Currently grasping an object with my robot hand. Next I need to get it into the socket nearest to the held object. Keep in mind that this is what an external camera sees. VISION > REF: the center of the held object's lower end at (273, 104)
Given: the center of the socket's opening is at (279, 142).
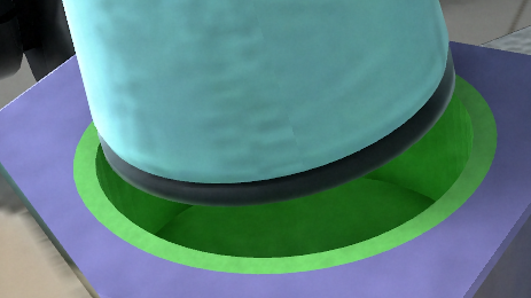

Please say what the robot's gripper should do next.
Swing the object's upper end 6.2° to the right and 2.1° nearer to the camera, pivoting on its bottom. Move the object 7.6 mm nearer to the camera. Then slide it straight in.
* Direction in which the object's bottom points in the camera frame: [0.21, 0.80, 0.56]
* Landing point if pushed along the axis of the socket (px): (276, 122)
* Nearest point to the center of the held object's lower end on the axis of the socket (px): (276, 124)
